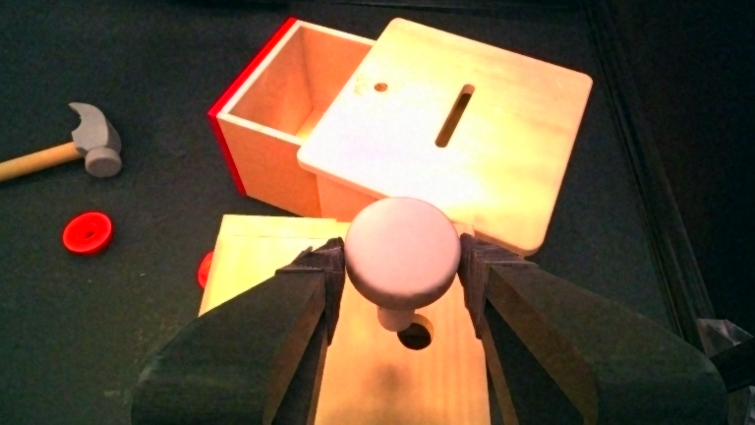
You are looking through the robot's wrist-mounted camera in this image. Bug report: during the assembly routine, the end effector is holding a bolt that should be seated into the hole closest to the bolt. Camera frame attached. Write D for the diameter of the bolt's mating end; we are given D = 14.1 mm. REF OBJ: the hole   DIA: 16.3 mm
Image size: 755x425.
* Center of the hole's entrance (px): [415, 331]
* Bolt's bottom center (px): [395, 314]
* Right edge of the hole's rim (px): [434, 335]
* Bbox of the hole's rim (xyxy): [397, 313, 434, 350]
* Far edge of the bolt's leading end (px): [398, 298]
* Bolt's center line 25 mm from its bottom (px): [398, 287]
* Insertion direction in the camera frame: [-0.02, 0.54, 0.84]
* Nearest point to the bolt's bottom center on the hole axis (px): [422, 305]

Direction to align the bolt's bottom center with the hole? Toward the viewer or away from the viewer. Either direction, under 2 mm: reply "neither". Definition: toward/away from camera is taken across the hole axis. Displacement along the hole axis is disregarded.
Away

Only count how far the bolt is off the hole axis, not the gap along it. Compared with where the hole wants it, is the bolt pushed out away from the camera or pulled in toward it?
Pulled in
